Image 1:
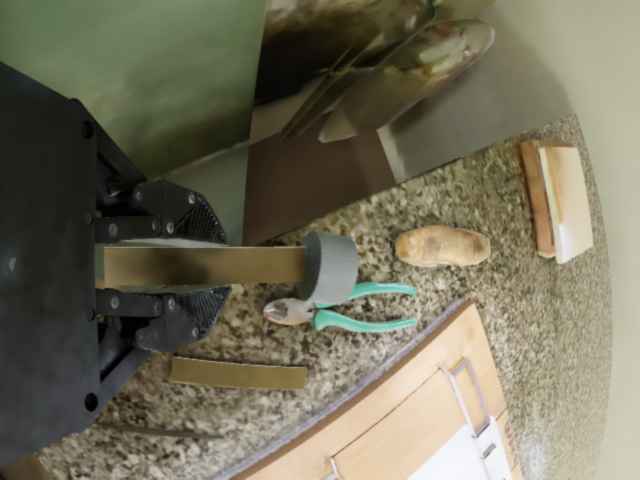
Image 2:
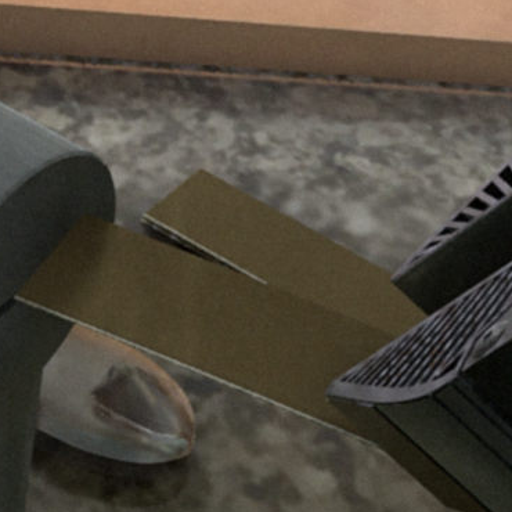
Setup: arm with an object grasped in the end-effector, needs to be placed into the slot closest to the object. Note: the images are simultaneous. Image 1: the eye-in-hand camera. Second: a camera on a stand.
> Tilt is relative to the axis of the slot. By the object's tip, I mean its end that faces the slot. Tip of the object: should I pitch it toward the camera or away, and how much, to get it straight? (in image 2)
Away, 6.0°
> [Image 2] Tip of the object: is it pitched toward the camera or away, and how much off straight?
Toward, 6.0°
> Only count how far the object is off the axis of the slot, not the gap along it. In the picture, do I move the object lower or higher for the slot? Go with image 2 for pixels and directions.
Move it lower in the picture.
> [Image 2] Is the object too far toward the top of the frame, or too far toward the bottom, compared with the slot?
Too far toward the top
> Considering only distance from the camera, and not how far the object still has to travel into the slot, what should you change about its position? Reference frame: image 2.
Move it farther from the camera
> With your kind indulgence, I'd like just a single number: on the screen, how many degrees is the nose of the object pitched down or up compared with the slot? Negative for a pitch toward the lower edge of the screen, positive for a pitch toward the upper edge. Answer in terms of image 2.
-6.8°
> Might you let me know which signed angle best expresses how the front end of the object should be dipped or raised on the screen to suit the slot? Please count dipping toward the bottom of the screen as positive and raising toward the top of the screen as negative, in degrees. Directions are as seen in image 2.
-6.8°
